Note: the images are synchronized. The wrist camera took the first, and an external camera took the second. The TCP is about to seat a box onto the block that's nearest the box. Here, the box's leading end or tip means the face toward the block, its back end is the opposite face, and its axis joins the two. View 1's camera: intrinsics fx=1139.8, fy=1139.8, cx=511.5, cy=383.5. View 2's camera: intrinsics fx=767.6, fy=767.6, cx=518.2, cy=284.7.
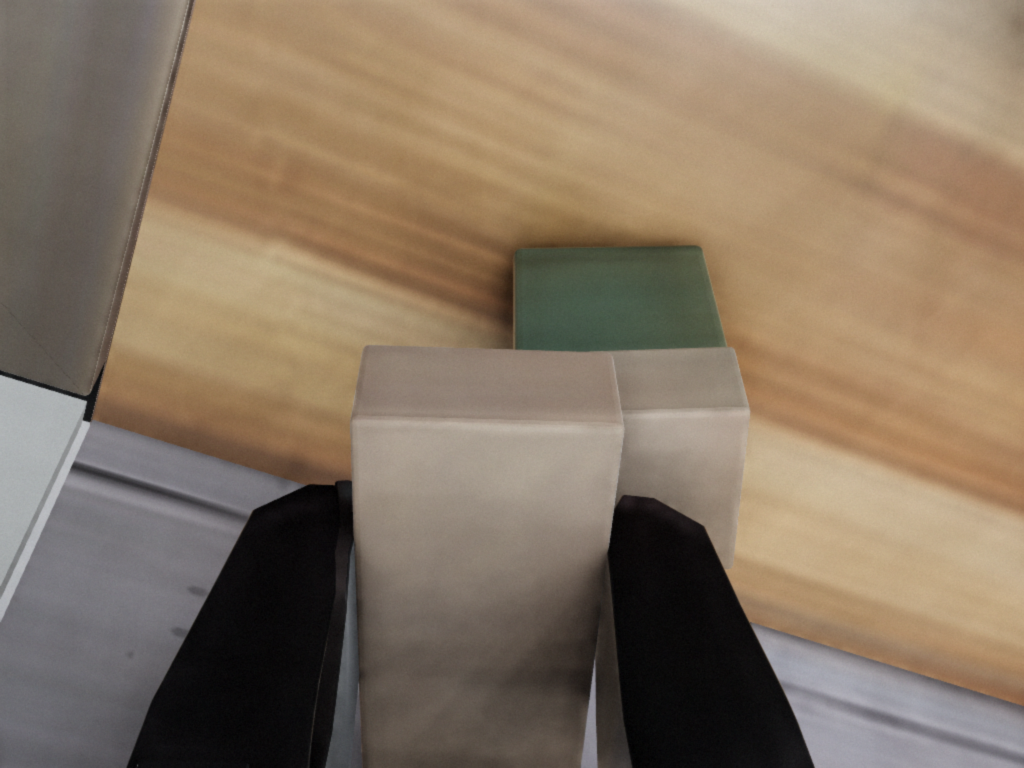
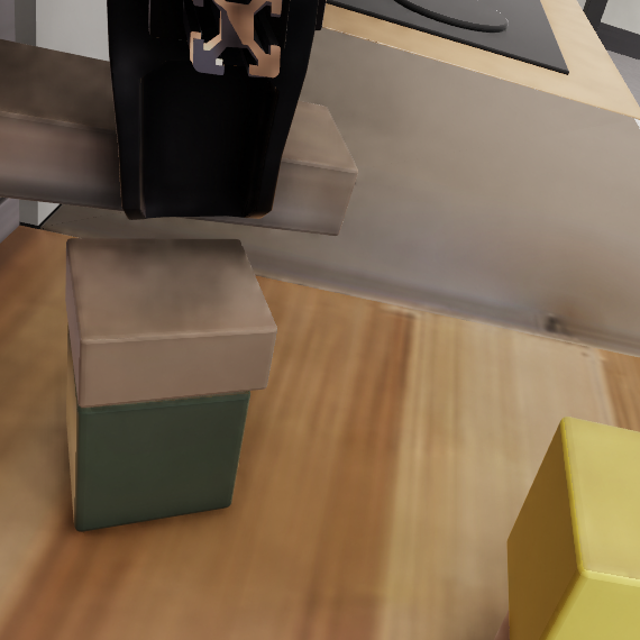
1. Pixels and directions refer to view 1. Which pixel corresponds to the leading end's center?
(479, 543)

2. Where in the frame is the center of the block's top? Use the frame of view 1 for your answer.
(633, 498)

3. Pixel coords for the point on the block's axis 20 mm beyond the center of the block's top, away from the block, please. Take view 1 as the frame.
(647, 614)

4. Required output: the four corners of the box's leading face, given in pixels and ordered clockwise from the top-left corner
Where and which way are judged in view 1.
(361, 341), (613, 350), (572, 701), (372, 697)

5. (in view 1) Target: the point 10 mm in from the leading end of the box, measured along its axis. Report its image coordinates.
(478, 599)

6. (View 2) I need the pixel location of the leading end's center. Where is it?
(167, 178)

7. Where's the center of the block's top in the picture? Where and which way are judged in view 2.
(171, 281)

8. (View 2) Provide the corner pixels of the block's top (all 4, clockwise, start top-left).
(64, 235), (242, 236), (280, 329), (78, 341)

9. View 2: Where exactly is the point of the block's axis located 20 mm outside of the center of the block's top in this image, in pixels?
(181, 179)

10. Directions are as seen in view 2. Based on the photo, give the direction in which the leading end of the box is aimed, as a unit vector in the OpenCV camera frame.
[-0.37, 0.81, 0.47]

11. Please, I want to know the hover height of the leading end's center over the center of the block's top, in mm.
9.1 mm

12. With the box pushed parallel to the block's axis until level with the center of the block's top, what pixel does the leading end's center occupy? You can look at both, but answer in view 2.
(163, 220)

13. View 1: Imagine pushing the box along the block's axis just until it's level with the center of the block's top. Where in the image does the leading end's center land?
(481, 493)

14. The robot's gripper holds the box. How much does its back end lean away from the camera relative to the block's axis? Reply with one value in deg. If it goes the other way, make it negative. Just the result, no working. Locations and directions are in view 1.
-4

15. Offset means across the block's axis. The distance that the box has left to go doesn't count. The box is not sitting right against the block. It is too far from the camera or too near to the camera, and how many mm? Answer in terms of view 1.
Too near to the camera, by 2.1 mm.

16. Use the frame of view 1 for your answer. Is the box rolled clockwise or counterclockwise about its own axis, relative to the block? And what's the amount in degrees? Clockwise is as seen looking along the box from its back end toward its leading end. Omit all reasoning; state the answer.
clockwise, 5°

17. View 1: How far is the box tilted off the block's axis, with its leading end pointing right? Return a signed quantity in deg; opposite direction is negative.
-1
